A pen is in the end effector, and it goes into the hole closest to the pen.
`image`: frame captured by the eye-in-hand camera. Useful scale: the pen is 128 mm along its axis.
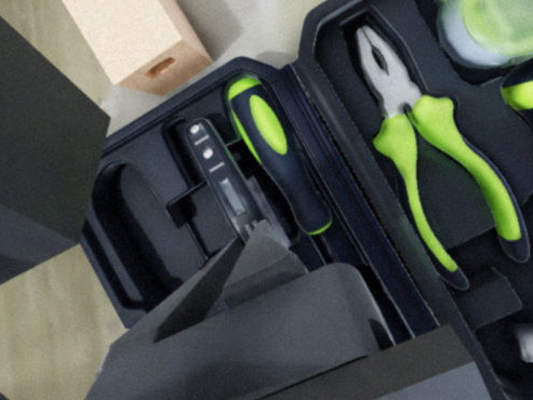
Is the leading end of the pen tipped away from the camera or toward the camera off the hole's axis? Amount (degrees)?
away, 8.0°

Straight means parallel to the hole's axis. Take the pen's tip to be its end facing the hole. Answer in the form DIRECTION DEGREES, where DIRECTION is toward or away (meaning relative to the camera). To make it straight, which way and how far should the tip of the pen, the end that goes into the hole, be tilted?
toward 8.0

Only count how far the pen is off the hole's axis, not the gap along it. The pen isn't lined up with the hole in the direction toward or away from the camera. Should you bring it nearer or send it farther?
Nearer

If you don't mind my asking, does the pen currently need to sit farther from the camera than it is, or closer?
closer

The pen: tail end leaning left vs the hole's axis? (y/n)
yes
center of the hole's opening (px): x=161, y=67
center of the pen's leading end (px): x=194, y=122
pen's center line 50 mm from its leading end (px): x=239, y=204
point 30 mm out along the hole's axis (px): x=190, y=116
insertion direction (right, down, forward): [-0.52, -0.85, 0.01]
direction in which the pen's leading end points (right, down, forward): [-0.50, -0.85, 0.16]
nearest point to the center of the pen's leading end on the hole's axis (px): x=193, y=121
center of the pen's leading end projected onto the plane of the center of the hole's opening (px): x=162, y=70
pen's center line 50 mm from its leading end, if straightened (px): x=242, y=201
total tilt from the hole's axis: 8.3°
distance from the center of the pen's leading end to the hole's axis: 3.7 mm
